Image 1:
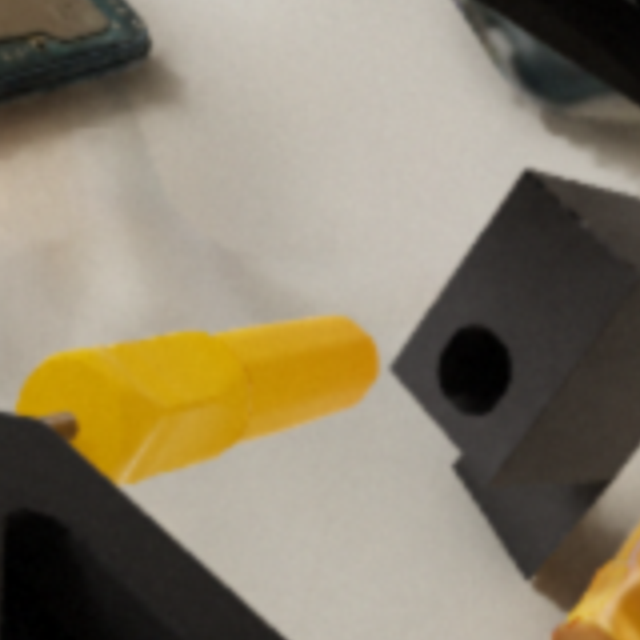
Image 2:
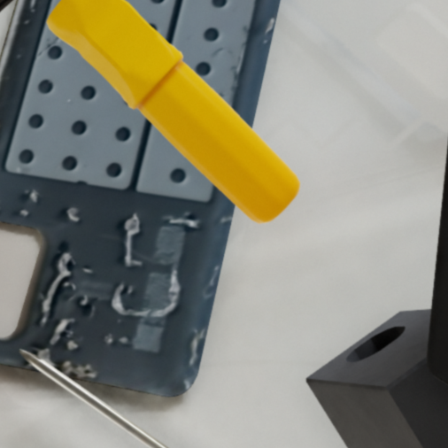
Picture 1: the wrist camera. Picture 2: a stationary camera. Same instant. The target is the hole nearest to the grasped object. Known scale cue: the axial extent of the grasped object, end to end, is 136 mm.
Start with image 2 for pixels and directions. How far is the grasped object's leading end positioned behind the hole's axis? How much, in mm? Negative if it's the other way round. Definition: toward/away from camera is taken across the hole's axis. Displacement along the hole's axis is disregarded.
-2.6
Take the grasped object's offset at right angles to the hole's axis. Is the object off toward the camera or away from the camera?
toward the camera
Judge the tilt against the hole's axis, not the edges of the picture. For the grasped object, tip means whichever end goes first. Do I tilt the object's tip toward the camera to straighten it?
Yes.
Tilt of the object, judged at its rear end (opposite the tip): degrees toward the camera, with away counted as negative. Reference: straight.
6°
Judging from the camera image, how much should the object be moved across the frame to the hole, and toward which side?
1.2 mm toward the right
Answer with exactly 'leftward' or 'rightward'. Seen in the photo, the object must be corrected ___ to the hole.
rightward
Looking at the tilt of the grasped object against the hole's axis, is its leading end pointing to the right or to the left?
Right
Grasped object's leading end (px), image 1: [345, 360]
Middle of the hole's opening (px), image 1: [473, 370]
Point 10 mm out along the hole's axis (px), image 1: [430, 367]
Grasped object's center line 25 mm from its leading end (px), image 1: [231, 387]
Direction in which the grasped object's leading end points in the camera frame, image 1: [0.45, 0.04, 0.89]
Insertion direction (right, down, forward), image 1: [0.63, 0.17, 0.76]
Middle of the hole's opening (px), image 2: [375, 344]
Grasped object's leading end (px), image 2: [283, 207]
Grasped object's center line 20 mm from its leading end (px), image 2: [203, 128]
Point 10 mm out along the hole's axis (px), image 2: [347, 298]
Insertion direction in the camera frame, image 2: [0.53, 0.84, 0.11]
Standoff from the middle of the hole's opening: 30.7 mm
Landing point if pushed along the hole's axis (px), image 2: [371, 350]
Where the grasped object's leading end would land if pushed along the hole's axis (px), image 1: [490, 368]
